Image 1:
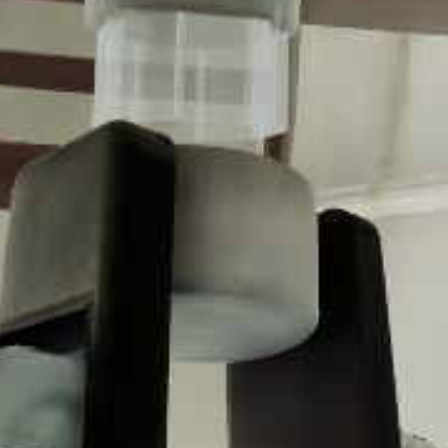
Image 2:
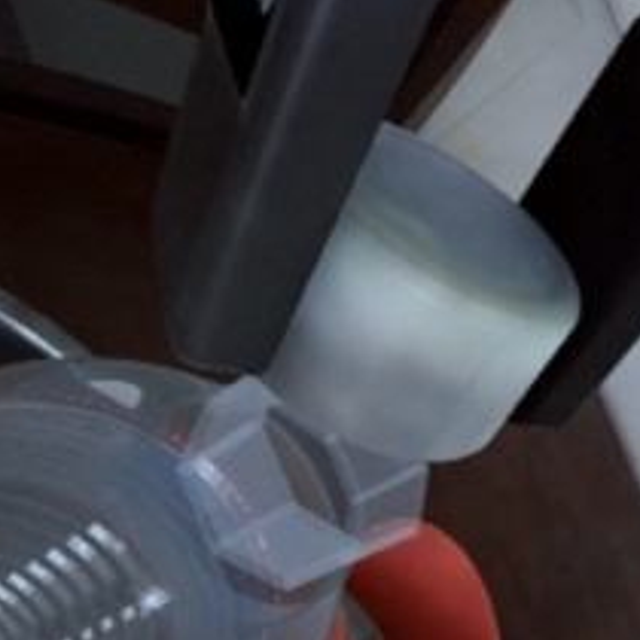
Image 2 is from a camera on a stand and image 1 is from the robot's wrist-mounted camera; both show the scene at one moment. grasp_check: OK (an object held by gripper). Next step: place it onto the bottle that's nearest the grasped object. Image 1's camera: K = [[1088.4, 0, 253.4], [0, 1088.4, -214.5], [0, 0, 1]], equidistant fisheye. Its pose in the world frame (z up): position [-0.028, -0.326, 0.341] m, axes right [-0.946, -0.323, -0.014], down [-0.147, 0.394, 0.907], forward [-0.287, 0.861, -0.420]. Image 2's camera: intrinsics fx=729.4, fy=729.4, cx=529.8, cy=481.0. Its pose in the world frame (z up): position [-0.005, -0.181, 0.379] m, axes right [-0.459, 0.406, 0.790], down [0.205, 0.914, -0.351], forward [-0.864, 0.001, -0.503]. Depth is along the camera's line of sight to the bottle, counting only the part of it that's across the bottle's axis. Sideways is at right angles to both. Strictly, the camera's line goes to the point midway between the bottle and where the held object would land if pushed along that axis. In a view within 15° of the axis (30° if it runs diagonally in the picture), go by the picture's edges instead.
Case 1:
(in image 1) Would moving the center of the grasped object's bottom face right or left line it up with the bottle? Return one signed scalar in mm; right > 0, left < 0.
-0.3
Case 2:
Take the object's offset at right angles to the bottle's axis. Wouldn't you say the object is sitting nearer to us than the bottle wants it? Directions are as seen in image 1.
Yes
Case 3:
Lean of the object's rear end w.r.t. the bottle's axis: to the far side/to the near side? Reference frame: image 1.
near side
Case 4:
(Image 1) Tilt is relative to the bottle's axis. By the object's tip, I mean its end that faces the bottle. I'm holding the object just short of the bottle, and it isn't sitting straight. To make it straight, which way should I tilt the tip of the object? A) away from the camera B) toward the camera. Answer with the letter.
B
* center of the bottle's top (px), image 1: (188, 130)
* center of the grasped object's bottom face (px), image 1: (189, 200)
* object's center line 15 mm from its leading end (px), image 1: (187, 318)
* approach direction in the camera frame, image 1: [0.01, -0.91, 0.42]
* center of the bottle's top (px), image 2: (350, 448)
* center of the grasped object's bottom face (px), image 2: (370, 350)
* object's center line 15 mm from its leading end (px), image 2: (442, 227)
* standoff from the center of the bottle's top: 9.3 mm
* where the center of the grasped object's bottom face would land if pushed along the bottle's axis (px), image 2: (311, 388)
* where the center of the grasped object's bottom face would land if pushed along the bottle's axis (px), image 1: (191, 123)
